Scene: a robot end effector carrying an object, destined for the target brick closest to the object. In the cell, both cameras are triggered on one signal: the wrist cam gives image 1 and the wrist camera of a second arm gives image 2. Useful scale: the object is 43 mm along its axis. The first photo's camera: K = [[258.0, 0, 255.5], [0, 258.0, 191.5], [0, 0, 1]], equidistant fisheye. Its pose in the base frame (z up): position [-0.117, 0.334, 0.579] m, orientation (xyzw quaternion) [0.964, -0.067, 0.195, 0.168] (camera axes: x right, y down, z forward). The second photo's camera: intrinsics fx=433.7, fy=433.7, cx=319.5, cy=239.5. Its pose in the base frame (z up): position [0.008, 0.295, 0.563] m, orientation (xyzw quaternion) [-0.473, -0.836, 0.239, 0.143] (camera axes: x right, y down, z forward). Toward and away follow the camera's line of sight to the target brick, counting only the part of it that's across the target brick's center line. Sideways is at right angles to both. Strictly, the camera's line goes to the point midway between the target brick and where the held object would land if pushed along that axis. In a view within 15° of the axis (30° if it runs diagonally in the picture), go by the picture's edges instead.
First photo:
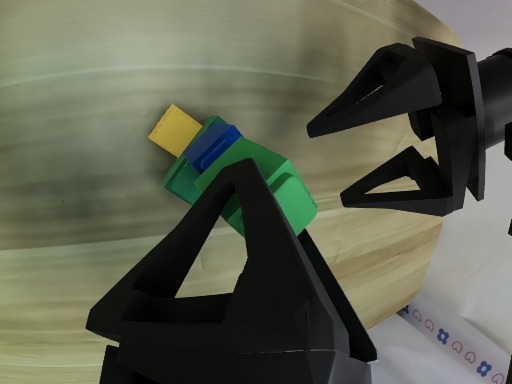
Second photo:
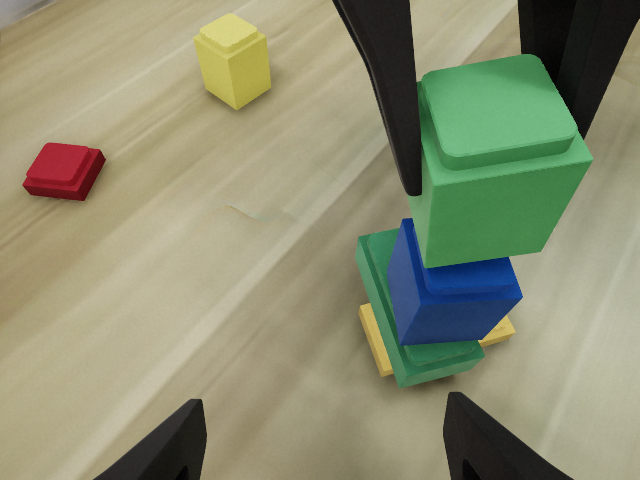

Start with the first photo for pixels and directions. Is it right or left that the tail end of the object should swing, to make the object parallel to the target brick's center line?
Left

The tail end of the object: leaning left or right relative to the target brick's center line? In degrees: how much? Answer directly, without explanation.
7 deg right

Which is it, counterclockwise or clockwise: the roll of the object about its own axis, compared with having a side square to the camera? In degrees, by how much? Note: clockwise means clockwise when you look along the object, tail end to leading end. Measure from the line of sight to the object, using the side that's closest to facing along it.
7 deg clockwise

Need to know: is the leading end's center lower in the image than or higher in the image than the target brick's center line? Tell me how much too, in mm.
4 mm lower

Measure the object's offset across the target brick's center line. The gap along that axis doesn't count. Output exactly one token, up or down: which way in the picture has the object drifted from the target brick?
down

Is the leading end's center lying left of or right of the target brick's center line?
Left

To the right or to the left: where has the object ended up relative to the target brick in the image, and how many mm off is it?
To the left, 3 mm

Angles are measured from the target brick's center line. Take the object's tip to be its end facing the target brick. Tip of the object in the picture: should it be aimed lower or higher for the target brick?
lower

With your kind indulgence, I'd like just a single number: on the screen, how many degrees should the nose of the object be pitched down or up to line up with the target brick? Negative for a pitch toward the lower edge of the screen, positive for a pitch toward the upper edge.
-7°
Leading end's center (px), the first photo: [235, 178]
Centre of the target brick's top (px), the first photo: [233, 166]
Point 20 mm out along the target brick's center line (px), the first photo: [246, 174]
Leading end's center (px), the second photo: [467, 214]
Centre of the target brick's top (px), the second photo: [464, 248]
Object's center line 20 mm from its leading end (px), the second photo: [477, 171]
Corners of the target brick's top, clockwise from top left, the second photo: [413, 215], [493, 211], [519, 283], [431, 289]
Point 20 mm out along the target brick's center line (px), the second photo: [485, 210]
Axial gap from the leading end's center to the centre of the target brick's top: 11 mm
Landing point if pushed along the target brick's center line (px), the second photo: [456, 235]
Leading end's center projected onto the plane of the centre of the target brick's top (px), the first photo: [228, 173]

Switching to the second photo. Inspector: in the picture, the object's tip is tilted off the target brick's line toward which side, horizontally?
Right
